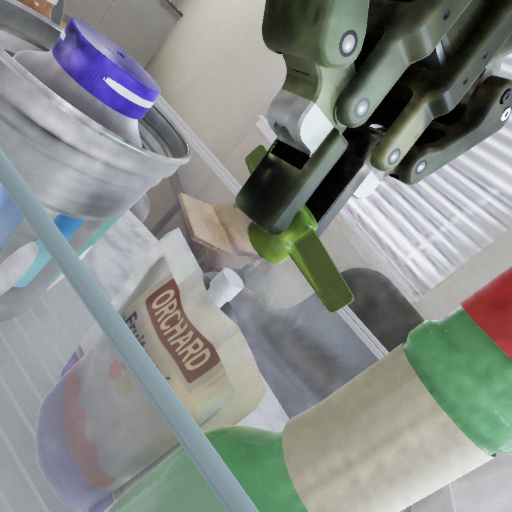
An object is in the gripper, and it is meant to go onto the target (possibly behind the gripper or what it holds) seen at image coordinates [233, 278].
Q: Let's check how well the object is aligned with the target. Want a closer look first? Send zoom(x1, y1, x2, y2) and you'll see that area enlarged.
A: zoom(200, 170, 360, 330)
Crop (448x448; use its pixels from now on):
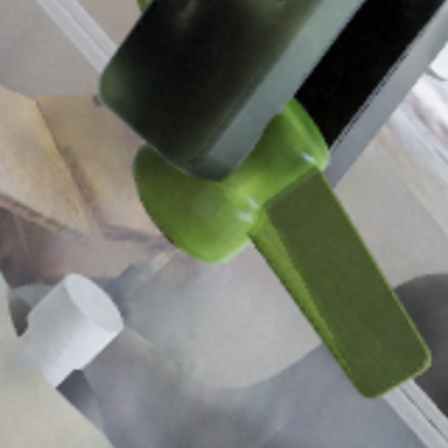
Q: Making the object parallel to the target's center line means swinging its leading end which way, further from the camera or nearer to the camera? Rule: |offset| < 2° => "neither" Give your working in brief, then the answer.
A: If it were straight, the object would be seen about 74° from end-on
It's seen about 68° from end-on
Its rear end leans 74 - 68 = 6° nearer to the camera, so its leading end points further from the camera
So: Nearer
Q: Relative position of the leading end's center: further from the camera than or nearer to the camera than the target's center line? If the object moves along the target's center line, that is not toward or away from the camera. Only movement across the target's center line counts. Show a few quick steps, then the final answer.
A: Leading end at x=170, y=213, target at x=94, y=302
Gap along the axis ≈ 14.3 mm
Pushed straight on, it lands at x=95, y=287
Its miss has a component of 11.1 px further from the camera
Scale that way ≈ 3.01 px/mm
Offset = 11.1 / 3.01 = 3.7 mm
So: Further
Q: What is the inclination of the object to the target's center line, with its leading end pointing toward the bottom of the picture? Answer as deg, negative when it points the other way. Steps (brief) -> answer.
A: Leading end at x=170, y=213
20 mm back along its center line: x=295, y=119
If it were straight, that would be at x=283, y=101
The difference has a component of 21.3 px toward the bottom of the picture
At about 8.4 px/mm, that's 21.3 / 8.4 = 2.5 mm
Its rear end leans asin(2.5 / 20) = 7° that way, so its leading end points toward the top of the picture
So: -7
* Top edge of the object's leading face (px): x=128, y=159
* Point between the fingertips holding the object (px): x=194, y=161
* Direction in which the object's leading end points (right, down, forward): [-0.74, 0.55, 0.39]
